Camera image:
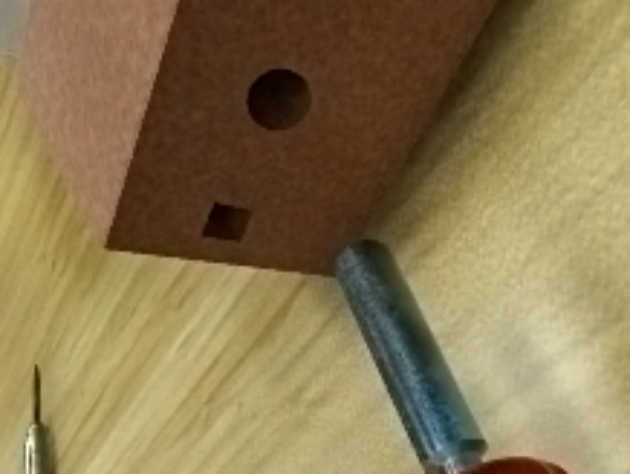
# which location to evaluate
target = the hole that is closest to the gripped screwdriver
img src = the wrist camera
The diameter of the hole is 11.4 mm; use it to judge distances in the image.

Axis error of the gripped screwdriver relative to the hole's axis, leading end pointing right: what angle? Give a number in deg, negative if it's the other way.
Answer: +5.8
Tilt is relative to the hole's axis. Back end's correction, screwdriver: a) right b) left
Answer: a
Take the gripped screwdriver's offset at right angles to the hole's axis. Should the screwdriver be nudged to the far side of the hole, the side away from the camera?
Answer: No
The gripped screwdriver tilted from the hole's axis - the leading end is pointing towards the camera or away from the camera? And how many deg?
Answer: away, 5.4°
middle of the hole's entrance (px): [279, 100]
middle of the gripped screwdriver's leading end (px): [363, 262]
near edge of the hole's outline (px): [262, 73]
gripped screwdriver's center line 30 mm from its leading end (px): [430, 404]
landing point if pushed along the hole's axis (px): [273, 121]
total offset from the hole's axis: 4.1 mm
